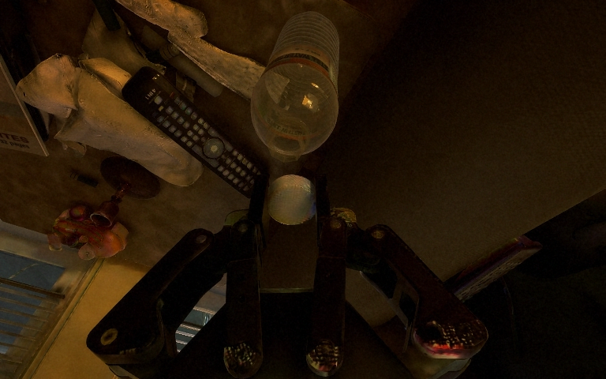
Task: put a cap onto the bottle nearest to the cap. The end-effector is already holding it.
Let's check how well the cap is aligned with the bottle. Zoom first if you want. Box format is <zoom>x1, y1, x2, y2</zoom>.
<zoom>270, 110, 390, 230</zoom>
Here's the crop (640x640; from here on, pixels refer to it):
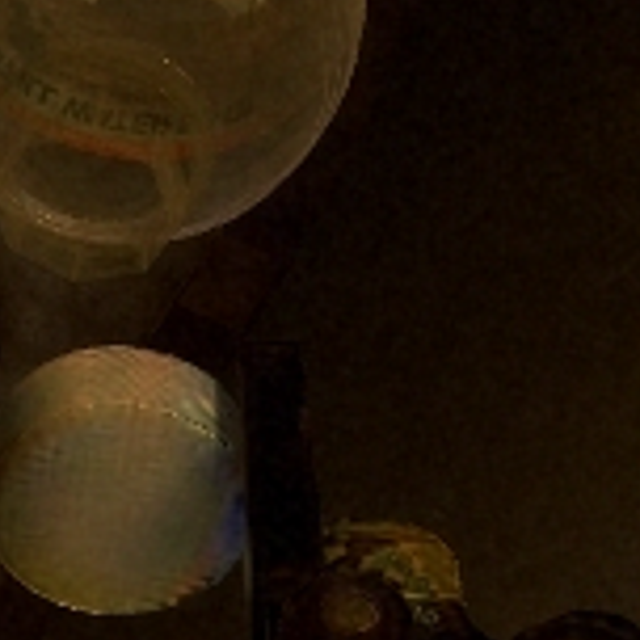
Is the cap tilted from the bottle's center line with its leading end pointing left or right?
Left
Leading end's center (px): [119, 457]
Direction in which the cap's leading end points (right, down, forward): [-0.01, -0.59, 0.81]
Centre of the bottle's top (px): [83, 207]
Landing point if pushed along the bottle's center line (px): [154, 258]
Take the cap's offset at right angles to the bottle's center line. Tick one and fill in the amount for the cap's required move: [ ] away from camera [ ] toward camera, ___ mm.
Toward camera, 6 mm
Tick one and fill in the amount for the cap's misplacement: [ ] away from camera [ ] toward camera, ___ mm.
Away from camera, 6 mm
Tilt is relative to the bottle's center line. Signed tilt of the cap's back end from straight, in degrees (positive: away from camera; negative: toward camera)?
-9°
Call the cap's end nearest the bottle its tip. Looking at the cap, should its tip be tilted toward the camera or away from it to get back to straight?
toward
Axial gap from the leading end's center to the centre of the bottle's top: 34 mm
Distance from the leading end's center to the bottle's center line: 11 mm
